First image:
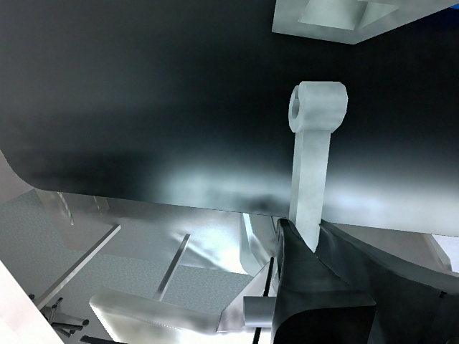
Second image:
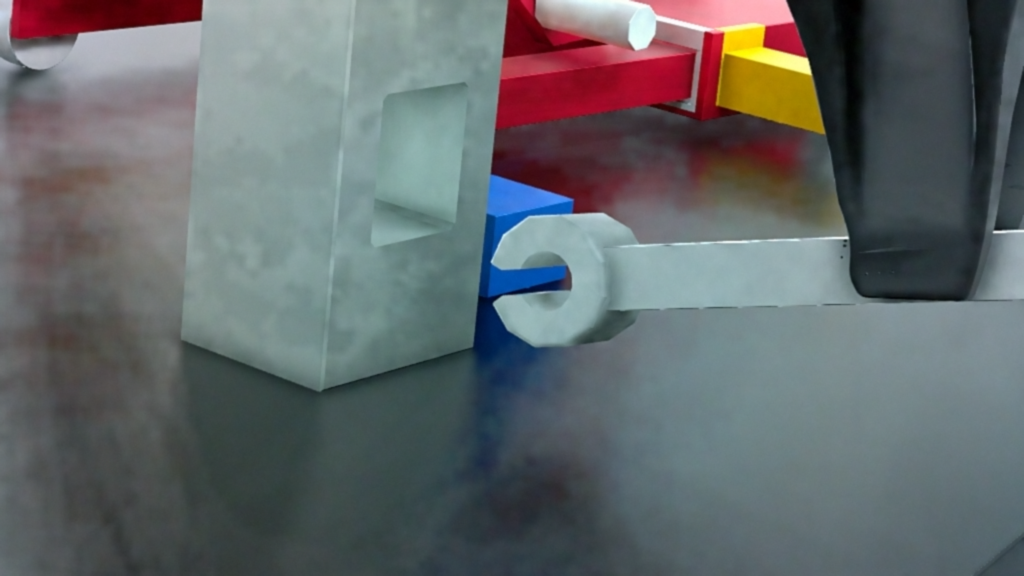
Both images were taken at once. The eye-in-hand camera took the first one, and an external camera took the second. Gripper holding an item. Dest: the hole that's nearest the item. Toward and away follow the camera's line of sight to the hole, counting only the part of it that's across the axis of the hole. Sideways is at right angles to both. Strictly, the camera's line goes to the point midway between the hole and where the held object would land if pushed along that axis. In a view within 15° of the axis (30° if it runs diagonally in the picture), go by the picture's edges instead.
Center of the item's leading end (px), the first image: (316, 83)
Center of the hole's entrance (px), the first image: (338, 15)
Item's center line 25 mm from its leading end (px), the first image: (312, 133)
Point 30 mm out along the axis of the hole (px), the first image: (310, 101)
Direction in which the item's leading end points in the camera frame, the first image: [0.01, -0.98, -0.20]
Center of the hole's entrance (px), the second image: (420, 163)
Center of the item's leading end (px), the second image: (514, 281)
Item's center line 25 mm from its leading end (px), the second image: (629, 277)
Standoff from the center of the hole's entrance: 22.5 mm
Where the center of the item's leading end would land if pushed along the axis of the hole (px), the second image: (427, 252)
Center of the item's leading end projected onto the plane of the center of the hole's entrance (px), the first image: (335, 29)
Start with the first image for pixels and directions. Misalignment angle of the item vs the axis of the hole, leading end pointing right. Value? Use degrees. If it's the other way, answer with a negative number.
-14
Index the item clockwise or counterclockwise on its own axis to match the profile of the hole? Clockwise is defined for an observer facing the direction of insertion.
Counterclockwise
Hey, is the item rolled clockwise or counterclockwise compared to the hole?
Clockwise
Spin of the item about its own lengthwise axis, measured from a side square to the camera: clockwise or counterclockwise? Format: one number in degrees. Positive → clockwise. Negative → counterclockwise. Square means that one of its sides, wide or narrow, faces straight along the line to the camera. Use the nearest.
23
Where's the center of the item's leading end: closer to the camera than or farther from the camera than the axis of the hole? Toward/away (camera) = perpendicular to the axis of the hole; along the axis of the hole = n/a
Farther
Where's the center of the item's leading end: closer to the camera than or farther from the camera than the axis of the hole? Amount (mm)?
19.7 mm farther
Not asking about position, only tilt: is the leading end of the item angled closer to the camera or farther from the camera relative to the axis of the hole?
Farther
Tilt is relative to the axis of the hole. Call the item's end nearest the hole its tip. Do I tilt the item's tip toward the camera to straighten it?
Yes.
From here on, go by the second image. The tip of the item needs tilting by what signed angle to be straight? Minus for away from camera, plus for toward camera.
-5°
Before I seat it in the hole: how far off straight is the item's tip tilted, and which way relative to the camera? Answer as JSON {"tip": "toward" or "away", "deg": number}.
{"tip": "toward", "deg": 5}
